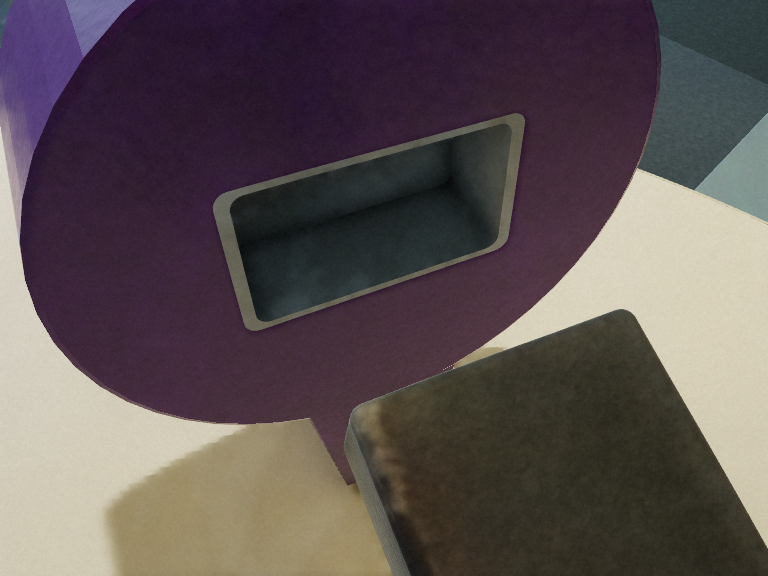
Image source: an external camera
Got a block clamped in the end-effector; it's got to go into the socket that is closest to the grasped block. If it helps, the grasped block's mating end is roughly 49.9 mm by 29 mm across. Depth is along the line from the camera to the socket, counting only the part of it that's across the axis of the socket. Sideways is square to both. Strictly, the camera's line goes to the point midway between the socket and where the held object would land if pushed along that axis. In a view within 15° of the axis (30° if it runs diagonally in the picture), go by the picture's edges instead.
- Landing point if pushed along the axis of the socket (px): (388, 231)
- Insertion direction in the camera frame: [-0.40, -0.70, 0.60]
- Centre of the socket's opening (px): (380, 225)
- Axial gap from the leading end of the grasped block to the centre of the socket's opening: 36.8 mm
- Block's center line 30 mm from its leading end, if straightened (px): (573, 529)
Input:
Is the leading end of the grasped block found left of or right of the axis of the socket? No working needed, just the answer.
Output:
Right
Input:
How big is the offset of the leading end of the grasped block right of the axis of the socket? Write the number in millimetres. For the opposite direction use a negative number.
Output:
0.7
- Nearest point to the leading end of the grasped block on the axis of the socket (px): (468, 367)
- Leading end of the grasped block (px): (475, 372)
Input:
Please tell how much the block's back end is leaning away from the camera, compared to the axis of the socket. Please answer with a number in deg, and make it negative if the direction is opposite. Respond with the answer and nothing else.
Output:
19
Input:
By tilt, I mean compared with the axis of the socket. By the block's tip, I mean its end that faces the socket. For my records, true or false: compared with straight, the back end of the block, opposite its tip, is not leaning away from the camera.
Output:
False
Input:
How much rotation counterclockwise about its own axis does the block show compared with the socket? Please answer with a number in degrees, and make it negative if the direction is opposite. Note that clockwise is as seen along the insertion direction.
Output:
2
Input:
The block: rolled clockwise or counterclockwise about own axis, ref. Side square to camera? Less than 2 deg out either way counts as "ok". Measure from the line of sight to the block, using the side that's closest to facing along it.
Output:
Clockwise
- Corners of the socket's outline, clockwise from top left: (227, 200), (515, 116), (496, 244), (256, 325)
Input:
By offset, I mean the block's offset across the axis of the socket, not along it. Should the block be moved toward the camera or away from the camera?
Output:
toward the camera
